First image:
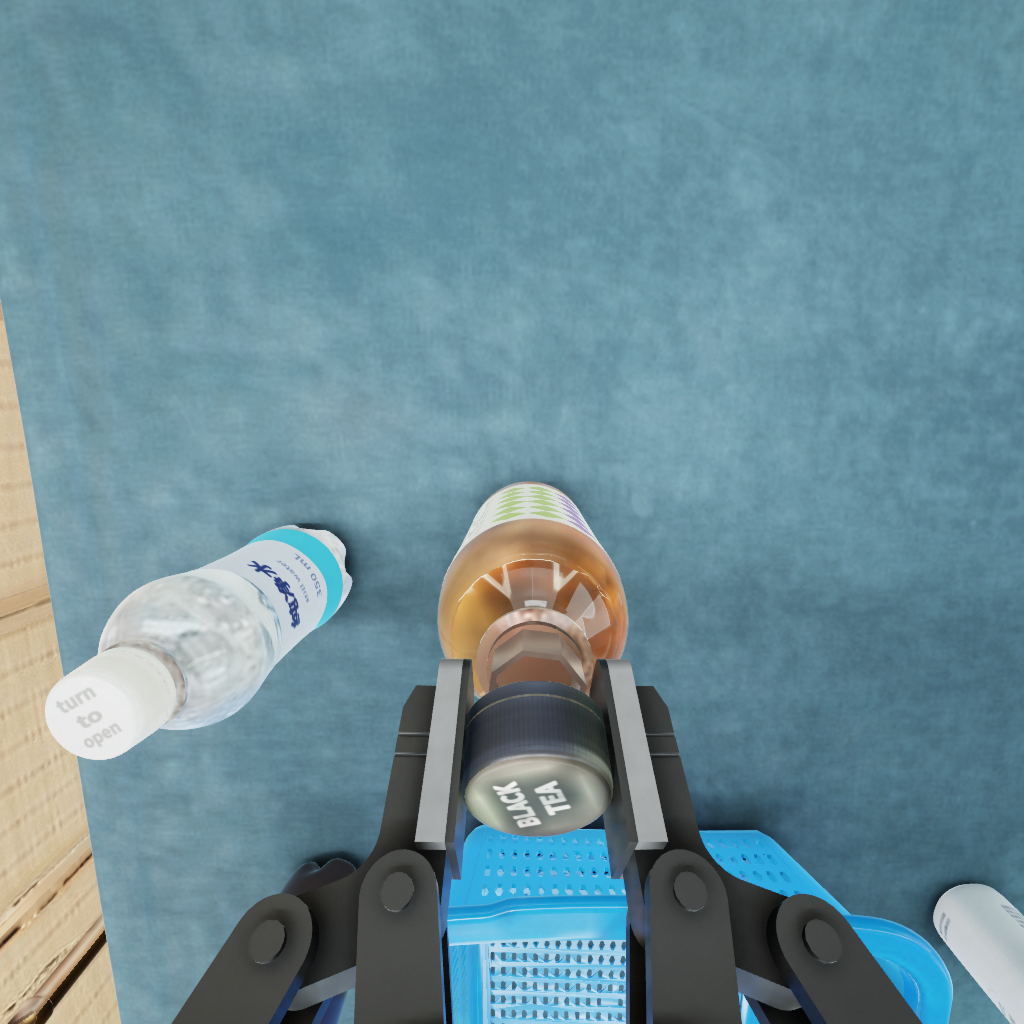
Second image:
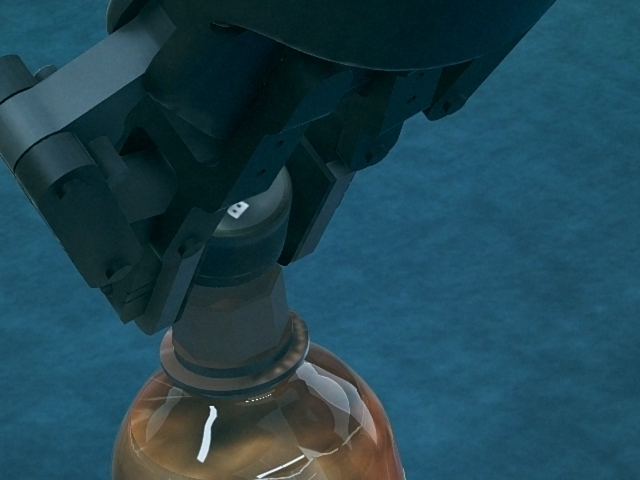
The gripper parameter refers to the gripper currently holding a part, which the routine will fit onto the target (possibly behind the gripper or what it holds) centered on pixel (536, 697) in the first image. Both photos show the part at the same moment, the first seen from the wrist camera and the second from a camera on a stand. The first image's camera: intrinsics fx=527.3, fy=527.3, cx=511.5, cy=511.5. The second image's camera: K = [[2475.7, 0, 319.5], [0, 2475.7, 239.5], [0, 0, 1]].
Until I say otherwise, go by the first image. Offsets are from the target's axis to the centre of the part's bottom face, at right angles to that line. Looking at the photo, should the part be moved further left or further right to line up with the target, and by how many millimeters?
Further right, 0.6 mm
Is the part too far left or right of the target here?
left
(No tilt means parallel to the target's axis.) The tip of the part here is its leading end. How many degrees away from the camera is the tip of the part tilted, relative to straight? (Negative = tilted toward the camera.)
-22°
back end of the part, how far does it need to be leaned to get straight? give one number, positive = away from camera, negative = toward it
-22°
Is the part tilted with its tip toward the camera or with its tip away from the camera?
It's tilted 22° with its tip toward the camera.
